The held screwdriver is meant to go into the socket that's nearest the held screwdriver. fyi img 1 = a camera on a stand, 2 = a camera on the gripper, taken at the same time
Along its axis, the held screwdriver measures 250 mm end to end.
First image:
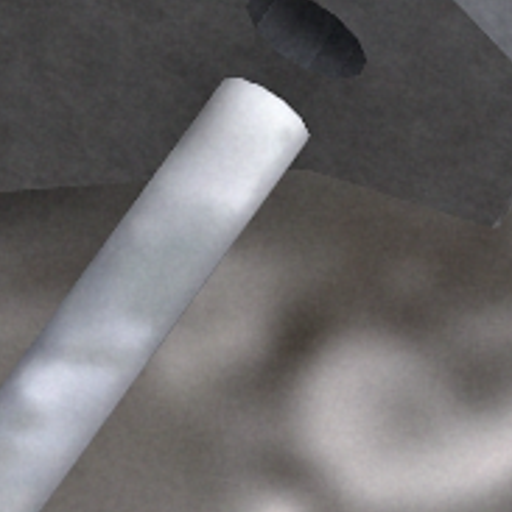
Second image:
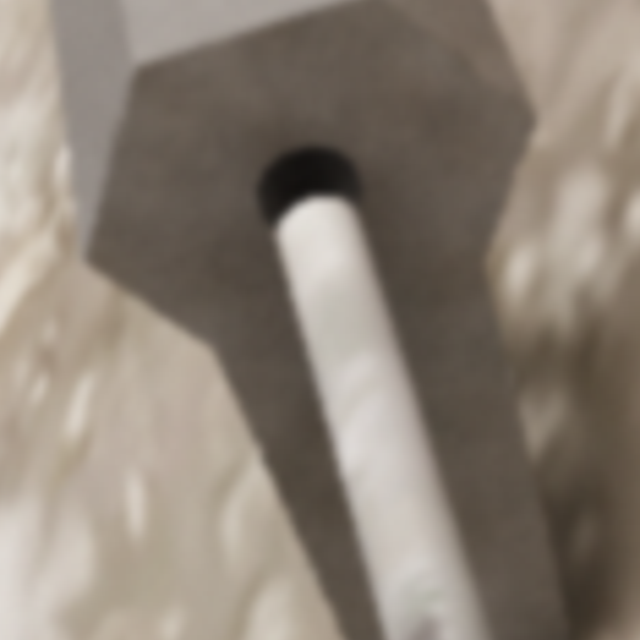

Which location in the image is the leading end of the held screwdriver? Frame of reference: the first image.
[265, 110]

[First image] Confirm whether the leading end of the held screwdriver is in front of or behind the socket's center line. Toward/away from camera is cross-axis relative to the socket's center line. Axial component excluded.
in front

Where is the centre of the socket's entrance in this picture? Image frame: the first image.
[306, 33]

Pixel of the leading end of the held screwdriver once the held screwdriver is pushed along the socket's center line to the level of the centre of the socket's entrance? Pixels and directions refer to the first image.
[318, 31]

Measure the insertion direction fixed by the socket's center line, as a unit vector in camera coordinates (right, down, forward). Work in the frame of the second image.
[-0.14, -0.49, 0.86]

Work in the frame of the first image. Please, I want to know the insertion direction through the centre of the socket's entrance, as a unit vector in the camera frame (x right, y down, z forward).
[0.52, -0.75, 0.41]

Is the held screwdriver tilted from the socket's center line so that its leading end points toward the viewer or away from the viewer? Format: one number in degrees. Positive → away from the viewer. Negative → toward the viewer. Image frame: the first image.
-6

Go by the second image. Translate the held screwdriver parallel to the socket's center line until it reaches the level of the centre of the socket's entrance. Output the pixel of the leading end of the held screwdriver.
[305, 178]

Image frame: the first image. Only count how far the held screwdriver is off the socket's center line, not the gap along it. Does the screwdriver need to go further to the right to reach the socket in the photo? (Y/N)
N

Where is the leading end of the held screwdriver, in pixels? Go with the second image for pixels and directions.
[318, 229]

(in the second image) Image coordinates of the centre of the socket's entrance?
[309, 192]

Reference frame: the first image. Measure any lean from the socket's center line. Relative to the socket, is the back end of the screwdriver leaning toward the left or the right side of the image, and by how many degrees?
Toward the left side, 2 degrees

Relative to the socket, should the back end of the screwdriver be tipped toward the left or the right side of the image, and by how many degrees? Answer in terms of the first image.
Toward the right side, 2 degrees

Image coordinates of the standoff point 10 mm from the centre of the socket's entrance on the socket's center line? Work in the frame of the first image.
[243, 126]

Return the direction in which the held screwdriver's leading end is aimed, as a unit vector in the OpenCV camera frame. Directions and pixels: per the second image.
[-0.18, -0.57, 0.80]

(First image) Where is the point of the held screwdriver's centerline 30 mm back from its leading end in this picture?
[53, 400]

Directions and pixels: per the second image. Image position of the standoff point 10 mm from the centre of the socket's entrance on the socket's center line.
[325, 251]

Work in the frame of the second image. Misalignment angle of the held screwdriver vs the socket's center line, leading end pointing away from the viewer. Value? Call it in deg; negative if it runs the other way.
-6

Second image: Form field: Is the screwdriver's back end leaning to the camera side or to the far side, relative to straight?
The back end leans 6° to the far side.
